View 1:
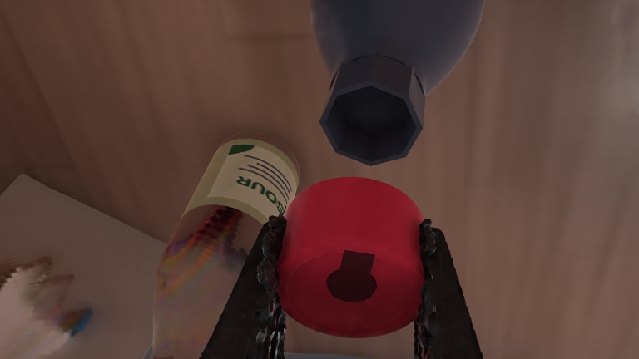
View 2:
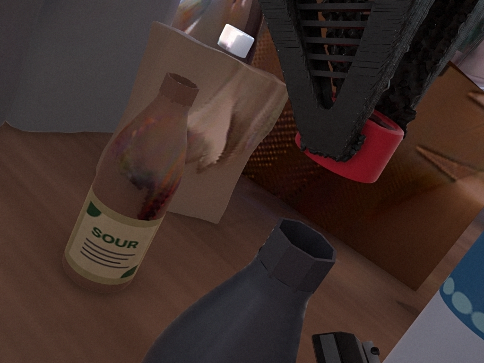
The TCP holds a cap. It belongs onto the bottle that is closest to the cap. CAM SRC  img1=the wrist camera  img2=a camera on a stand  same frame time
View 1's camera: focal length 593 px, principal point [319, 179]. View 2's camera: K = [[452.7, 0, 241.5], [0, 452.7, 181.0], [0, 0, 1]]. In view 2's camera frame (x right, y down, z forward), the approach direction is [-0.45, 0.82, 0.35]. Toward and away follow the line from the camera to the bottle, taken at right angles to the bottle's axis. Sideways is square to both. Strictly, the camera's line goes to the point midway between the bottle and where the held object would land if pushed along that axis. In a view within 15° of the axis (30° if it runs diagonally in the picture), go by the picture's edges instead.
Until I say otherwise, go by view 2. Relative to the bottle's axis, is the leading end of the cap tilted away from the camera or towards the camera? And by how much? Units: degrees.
4.2° away
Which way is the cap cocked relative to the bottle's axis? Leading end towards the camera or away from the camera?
away
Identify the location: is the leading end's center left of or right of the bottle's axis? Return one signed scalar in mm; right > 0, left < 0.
-6.8
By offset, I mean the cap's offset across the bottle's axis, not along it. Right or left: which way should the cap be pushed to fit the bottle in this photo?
It should be pushed to the right.
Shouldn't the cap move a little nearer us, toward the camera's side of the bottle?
Yes
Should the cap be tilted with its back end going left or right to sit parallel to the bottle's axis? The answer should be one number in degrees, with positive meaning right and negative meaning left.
2.7
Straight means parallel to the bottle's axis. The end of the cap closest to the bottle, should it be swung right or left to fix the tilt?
It should be swung left.
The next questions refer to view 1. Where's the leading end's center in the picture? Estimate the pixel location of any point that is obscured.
[354, 228]
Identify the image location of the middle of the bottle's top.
[370, 125]
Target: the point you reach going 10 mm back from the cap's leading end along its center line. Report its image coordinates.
[351, 262]
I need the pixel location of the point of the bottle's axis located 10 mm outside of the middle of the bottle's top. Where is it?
[365, 148]
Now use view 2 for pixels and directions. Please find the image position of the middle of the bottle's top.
[306, 238]
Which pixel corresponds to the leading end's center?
[335, 158]
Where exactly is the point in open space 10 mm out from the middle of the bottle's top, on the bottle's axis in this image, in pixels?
[320, 217]
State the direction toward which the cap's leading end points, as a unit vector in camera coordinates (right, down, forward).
[-0.39, 0.83, 0.41]
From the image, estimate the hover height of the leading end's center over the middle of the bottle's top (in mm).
30.7
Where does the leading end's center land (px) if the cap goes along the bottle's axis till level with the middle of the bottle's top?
[292, 226]
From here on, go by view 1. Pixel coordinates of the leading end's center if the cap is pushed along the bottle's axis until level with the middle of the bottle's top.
[369, 148]
